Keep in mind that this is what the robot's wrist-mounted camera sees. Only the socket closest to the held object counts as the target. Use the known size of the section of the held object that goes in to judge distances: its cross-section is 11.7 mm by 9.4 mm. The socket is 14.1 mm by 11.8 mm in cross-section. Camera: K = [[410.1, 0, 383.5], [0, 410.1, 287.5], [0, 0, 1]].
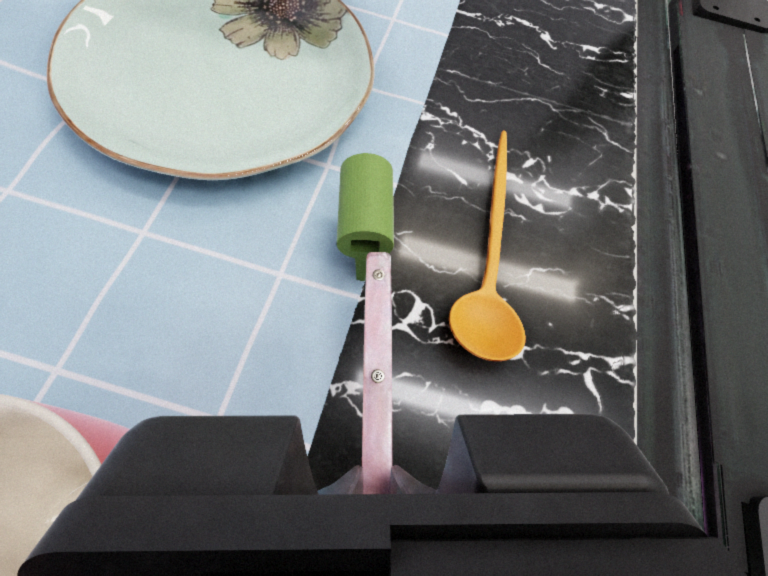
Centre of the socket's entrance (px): [365, 246]
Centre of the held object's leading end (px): [378, 255]
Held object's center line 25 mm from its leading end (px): [378, 304]
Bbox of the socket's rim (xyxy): [350, 239, 380, 252]
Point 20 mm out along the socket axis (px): [364, 283]
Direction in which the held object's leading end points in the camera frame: [0.00, -0.91, 0.41]
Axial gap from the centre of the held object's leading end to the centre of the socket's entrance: 7.0 mm
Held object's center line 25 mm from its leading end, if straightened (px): [378, 304]
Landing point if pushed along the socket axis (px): [378, 242]
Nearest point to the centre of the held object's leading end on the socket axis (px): [365, 258]

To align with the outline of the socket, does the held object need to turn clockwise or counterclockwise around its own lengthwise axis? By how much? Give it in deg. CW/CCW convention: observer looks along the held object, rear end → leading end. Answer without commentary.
3 deg clockwise

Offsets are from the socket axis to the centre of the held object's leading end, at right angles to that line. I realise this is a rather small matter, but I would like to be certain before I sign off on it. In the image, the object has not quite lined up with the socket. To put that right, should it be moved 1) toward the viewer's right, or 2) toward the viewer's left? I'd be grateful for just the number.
2

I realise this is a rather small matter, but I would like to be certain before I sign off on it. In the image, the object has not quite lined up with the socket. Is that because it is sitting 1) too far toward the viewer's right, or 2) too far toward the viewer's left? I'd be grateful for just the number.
1

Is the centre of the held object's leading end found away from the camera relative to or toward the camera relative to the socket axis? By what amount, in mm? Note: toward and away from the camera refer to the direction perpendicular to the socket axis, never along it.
3.6 mm toward

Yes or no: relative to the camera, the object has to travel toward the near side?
No
